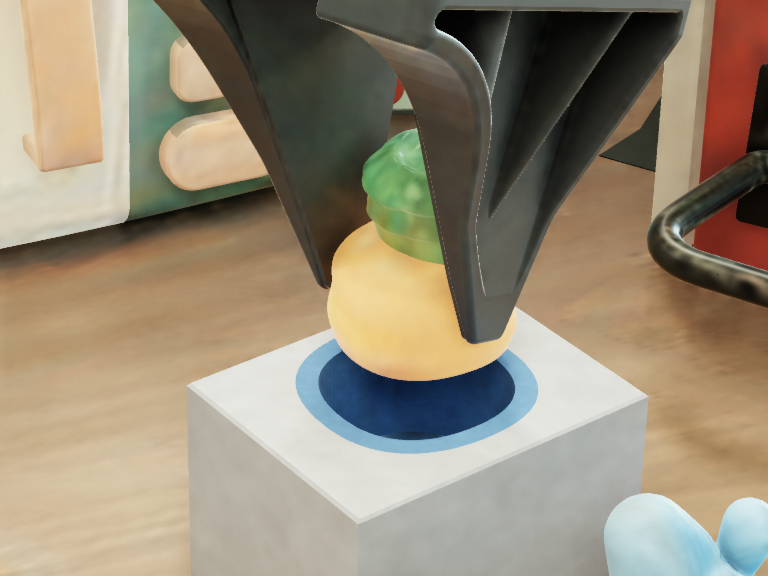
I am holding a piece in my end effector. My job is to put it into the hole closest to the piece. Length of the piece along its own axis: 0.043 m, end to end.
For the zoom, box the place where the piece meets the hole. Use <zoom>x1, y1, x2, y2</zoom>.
<zoom>200, 186, 590, 576</zoom>
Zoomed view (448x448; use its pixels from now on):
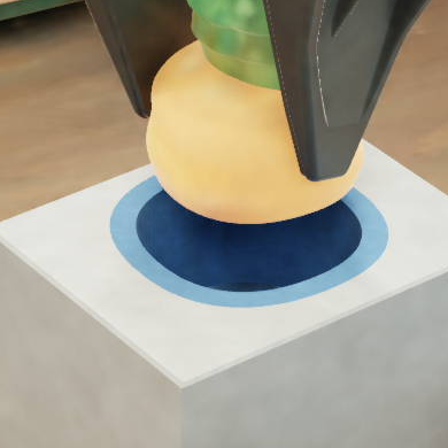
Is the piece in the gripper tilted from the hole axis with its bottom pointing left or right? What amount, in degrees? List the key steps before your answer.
Bottom at [252, 171]
30 mm back along its center line: [260, 26]
If it were straight, that would be at [256, 27]
The difference has a component of 4.1 px right
At about 5.7 px/mm, that's 4.1 / 5.7 = 0.7 mm
Its upper end leans asin(0.7 / 30) = 1° that way, so its bottom points left
So: 1 deg left
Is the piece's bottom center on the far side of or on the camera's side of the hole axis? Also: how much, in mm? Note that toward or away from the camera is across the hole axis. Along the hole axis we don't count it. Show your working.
Bottom at [252, 171], hole at [248, 227]
Gap along the axis ≈ 6.0 mm
Pushed straight in, it lands at [251, 199]
Its miss has a component of 28.4 px away from the camera
Scale that way ≈ 3.06 px/mm
Offset = 28.4 / 3.06 = 9.3 mm
So: 9.3 mm to the far side
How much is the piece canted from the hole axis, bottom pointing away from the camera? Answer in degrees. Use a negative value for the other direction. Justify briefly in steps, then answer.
If it were straight, the piece would be seen about 57° from end-on
It's seen about 58° from end-on
Its upper end leans 58 - 57 = 1° away from the camera, so its bottom points towards the camera
So: -1
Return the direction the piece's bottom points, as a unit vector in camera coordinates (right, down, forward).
[-0.04, 0.86, 0.51]
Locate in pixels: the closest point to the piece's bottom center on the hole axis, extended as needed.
[248, 199]
